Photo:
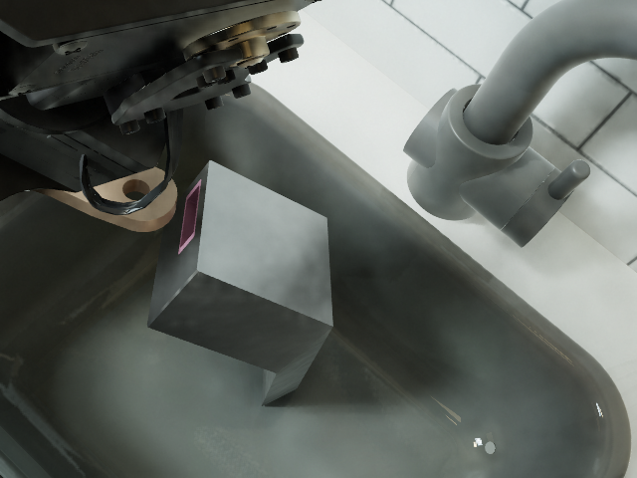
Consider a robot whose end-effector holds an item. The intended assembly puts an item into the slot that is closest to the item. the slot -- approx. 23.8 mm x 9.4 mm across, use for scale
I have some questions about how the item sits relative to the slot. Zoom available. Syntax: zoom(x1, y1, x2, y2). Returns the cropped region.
zoom(80, 150, 240, 310)
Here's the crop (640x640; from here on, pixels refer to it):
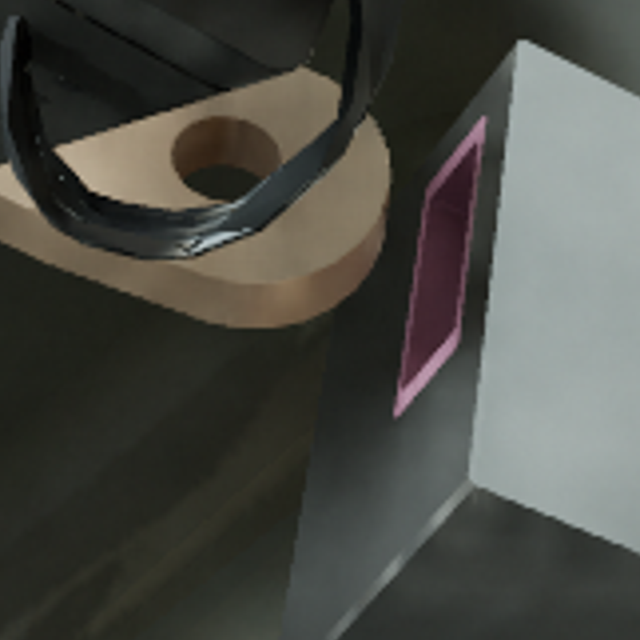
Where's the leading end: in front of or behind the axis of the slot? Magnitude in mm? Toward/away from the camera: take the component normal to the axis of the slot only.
in front, 4.4 mm
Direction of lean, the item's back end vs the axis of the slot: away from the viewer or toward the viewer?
away
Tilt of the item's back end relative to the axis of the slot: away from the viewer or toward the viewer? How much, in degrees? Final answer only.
away, 21.5°
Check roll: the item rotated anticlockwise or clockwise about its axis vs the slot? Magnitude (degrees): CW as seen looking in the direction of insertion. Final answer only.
clockwise, 15.6°
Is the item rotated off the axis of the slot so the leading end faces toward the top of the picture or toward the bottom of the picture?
up
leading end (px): (381, 232)
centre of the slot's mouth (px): (441, 262)
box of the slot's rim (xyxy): [401, 136, 479, 393]
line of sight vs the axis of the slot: 73.7°
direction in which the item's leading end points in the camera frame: [0.95, 0.30, 0.09]
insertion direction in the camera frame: [0.81, 0.38, 0.45]
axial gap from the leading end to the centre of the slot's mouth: 7.1 mm
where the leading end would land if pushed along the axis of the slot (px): (455, 266)
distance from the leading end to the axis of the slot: 4.4 mm
